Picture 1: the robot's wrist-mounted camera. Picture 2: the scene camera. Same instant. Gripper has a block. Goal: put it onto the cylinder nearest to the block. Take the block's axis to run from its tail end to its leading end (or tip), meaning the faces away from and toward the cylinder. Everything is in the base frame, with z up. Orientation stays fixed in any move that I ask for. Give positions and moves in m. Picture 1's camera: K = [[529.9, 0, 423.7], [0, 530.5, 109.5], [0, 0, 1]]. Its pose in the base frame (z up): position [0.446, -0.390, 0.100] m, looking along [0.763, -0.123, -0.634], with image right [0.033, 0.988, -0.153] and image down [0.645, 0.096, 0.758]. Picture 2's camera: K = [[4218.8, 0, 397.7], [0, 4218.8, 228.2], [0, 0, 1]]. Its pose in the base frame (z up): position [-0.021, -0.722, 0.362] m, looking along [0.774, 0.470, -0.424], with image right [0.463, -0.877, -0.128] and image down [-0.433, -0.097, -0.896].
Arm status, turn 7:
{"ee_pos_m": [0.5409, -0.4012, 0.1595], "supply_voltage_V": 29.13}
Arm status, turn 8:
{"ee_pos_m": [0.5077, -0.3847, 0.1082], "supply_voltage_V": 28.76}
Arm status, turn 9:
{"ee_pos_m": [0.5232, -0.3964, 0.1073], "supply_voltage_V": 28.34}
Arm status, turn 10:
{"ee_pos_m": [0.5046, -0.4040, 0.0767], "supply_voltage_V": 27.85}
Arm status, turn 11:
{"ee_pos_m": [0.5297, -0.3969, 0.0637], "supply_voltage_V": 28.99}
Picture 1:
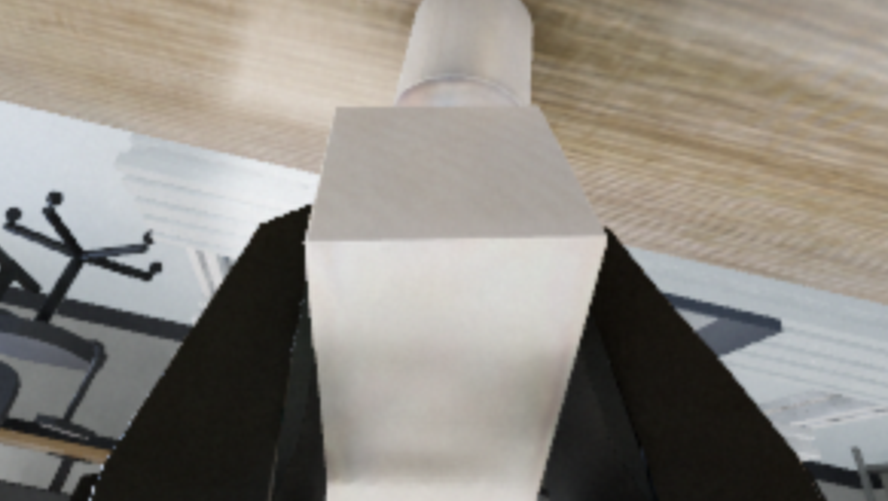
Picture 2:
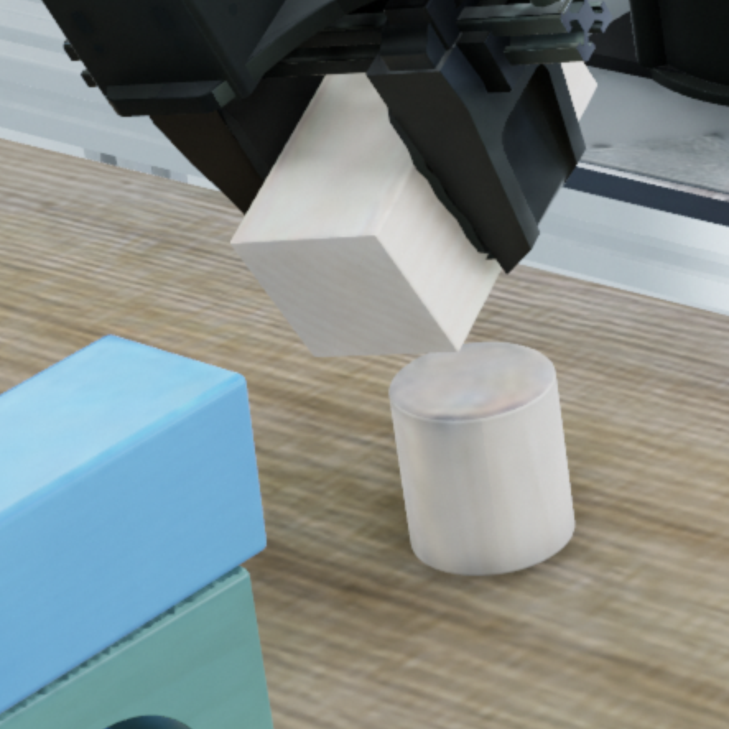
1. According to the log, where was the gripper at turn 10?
[0.5046, -0.4040, 0.0767]
